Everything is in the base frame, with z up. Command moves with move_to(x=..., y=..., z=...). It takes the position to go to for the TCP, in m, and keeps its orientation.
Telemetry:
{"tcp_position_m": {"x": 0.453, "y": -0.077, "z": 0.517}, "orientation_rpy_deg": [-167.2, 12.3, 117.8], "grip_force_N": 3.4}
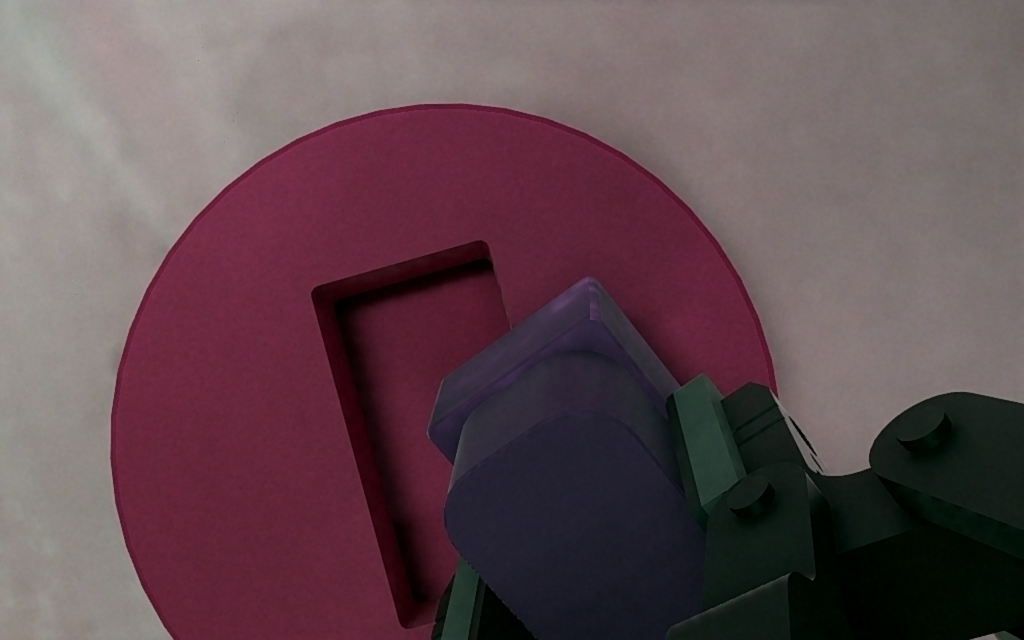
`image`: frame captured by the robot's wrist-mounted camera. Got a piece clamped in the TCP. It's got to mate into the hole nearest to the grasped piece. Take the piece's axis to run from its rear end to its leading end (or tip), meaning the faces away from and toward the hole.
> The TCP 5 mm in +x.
move_to(x=0.458, y=-0.077, z=0.517)
